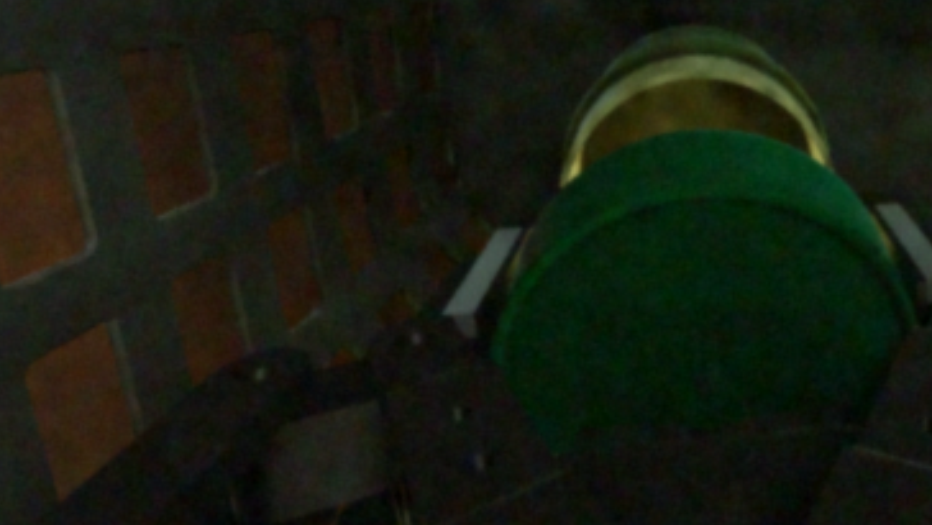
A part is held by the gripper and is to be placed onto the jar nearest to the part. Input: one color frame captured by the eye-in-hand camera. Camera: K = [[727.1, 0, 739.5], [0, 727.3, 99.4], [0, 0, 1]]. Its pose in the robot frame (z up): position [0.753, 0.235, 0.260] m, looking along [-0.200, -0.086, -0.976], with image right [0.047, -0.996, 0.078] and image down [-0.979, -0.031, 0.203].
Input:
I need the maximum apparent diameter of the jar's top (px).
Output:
282 px

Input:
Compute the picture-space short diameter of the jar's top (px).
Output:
264 px

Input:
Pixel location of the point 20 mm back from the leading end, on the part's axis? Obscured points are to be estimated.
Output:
[709, 377]

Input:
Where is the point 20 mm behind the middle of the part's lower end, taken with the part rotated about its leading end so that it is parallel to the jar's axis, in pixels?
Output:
[710, 369]

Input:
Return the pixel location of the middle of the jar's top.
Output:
[699, 207]

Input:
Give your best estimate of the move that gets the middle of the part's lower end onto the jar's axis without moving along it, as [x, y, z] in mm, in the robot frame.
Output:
[8.1, 0.6, 0.0]

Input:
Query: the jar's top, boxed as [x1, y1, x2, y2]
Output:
[558, 70, 836, 334]

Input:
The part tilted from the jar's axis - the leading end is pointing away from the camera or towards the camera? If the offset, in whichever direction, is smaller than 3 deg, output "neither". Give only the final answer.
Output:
Towards

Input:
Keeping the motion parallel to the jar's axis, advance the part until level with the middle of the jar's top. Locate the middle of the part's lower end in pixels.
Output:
[701, 242]

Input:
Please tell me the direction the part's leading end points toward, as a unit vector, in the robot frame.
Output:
[0.07, 0.00, -1.00]

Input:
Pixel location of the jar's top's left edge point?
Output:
[557, 219]

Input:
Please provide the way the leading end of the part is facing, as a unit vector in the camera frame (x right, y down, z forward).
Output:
[-0.07, -0.27, 0.96]

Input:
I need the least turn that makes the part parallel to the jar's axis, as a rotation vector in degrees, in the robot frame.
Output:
[0, 4, 0]

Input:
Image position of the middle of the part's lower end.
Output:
[705, 307]

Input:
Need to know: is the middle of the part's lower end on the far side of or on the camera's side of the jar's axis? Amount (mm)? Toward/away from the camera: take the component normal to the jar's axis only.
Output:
Far side, 8.1 mm

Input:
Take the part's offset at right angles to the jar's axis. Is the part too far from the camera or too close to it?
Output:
Too far from the camera, by 8.1 mm.

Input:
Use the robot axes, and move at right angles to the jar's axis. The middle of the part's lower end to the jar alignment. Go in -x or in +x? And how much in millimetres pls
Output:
+x, 8.1 mm

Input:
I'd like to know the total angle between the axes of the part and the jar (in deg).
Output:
4 deg
